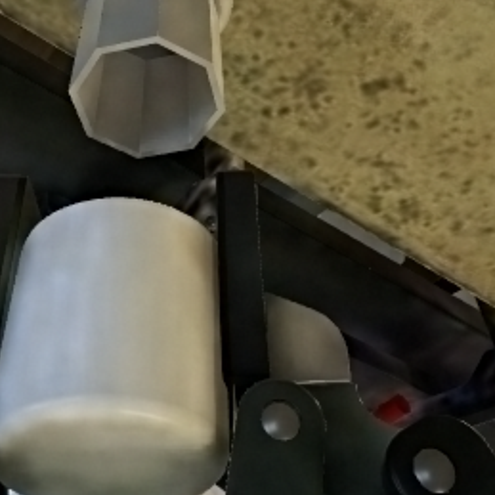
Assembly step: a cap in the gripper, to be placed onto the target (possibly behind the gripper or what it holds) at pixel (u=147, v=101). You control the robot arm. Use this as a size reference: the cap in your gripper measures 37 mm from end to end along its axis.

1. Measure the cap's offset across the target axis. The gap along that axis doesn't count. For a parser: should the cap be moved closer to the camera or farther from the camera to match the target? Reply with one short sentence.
It should be moved closer to the camera.
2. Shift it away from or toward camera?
Toward
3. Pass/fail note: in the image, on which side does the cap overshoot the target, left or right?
Left
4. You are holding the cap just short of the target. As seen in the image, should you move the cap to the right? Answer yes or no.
Yes
